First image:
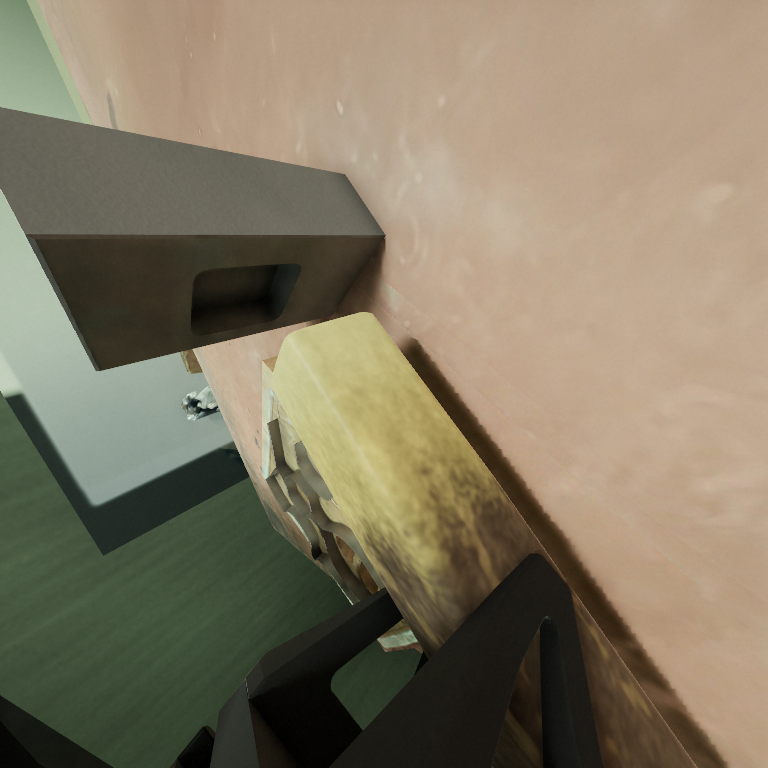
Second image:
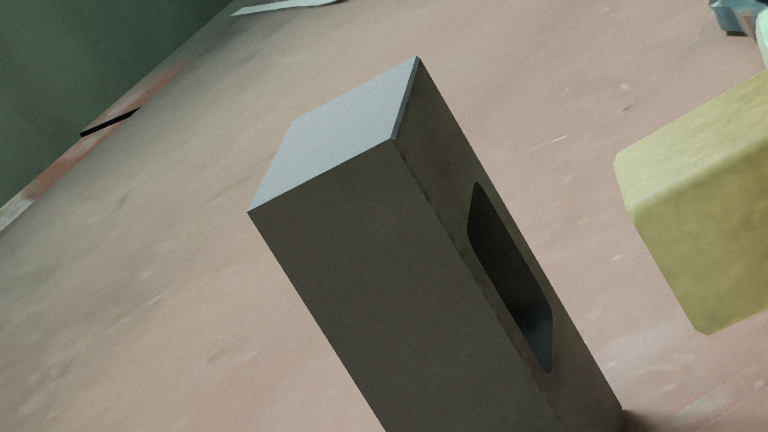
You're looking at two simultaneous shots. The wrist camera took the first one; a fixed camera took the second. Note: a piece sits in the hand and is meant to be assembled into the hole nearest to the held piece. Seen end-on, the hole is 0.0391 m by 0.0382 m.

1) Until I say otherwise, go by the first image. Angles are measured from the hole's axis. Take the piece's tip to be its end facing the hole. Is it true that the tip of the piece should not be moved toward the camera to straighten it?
No
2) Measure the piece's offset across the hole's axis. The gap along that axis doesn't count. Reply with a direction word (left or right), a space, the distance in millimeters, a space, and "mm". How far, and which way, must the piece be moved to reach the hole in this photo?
left 14.3 mm
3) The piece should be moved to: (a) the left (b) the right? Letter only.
a
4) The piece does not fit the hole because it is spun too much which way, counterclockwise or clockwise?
counterclockwise
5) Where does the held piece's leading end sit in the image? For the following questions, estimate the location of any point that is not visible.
(317, 345)
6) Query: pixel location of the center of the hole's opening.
(247, 300)
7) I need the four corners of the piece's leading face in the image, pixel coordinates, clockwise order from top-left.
(282, 331), (371, 306), (340, 354), (267, 382)
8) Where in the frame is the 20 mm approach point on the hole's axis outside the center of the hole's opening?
(272, 343)
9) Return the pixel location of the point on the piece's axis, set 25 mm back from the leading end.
(352, 399)
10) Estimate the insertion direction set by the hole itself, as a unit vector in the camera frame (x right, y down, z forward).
[-0.53, -0.84, 0.08]
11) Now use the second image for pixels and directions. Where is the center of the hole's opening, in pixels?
(512, 275)
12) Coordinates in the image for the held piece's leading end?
(652, 247)
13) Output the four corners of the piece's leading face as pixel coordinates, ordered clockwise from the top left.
(606, 155), (676, 275), (700, 345), (625, 215)
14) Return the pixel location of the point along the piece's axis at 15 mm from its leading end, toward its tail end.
(711, 217)
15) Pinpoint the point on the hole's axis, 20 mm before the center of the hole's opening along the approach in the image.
(590, 237)
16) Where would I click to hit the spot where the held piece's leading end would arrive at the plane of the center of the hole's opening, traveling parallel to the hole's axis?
(536, 301)
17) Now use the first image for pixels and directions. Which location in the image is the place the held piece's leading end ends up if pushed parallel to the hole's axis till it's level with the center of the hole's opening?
(279, 283)
